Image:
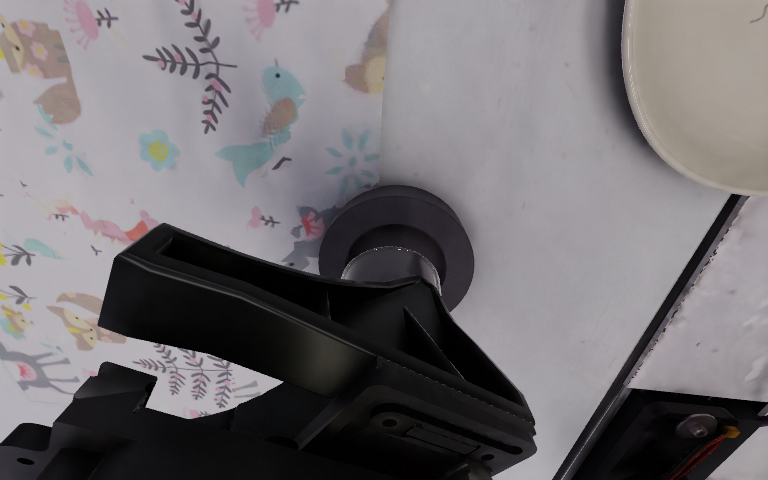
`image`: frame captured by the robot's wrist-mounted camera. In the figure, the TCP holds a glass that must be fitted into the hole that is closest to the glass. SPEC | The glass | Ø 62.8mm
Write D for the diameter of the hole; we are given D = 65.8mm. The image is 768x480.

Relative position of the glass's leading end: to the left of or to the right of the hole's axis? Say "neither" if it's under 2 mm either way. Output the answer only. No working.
left

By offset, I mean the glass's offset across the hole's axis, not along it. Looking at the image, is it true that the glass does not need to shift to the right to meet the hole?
No

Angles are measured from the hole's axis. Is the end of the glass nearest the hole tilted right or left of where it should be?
left

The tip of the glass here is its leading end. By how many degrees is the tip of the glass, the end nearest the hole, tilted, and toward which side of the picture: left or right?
2° to the left
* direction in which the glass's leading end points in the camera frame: [0.02, -0.54, 0.84]
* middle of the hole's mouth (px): [395, 270]
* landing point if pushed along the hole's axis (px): [390, 280]

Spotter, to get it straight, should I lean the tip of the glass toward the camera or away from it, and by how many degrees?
Away from the camera, 7°

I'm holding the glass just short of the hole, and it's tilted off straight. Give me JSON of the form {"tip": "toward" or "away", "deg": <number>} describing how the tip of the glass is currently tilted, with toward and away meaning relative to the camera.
{"tip": "toward", "deg": 7}
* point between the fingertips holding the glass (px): [376, 311]
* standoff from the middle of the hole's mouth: 7.1 mm

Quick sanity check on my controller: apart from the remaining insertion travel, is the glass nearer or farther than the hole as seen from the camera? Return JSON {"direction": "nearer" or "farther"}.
{"direction": "farther"}

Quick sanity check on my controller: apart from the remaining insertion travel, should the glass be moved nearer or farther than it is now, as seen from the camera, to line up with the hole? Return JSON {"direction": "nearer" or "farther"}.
{"direction": "nearer"}
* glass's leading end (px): [390, 286]
